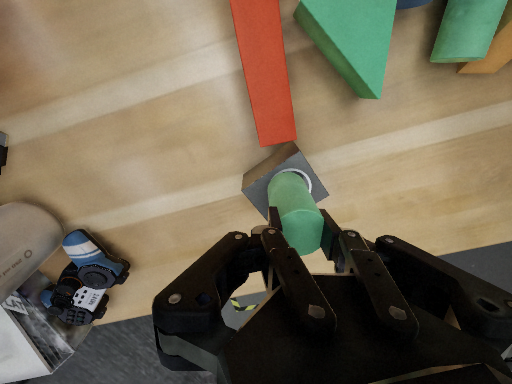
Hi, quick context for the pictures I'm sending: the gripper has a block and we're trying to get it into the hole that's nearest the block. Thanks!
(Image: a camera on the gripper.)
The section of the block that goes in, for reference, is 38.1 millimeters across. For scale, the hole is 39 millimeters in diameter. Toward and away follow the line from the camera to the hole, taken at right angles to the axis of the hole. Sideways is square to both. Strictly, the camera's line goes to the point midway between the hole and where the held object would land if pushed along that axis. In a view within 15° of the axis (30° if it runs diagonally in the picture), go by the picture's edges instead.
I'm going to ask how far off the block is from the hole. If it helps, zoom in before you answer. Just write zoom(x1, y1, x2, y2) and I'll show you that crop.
zoom(240, 140, 360, 260)
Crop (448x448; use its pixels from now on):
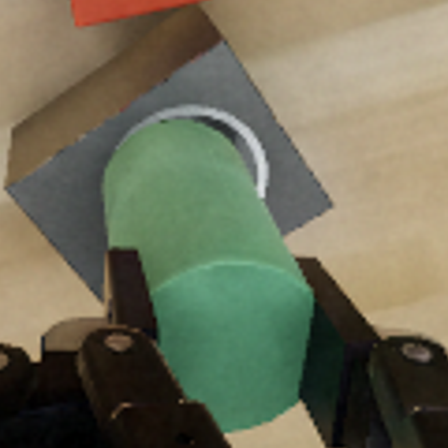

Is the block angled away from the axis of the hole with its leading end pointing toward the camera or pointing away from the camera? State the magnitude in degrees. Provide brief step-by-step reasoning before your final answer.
If it were straight, the block would be seen about 26° from end-on
It's seen about 26° from end-on
Its tail end leans 26 - 26 = 0°
Final answer: 0 degrees

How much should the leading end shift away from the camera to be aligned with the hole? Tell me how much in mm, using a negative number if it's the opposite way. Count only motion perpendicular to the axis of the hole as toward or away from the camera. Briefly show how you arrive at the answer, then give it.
Leading end at (173, 185), hole at (186, 182)
Gap along the axis ≈ 3.5 mm
Pushed straight in, it lands at (172, 180)
Its miss has a component of 6.5 px toward the camera
Scale that way ≈ 3.31 px/mm
Offset = 6.5 / 3.31 = 2.0 mm
Final answer: 2.0

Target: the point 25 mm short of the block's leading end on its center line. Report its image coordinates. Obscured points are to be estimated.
(186, 228)

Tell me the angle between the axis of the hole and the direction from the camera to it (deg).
26

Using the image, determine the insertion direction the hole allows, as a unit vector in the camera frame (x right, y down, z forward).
[-0.01, -0.43, 0.90]

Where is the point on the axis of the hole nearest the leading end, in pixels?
(188, 187)

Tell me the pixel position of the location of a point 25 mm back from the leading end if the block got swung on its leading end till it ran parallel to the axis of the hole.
(187, 229)
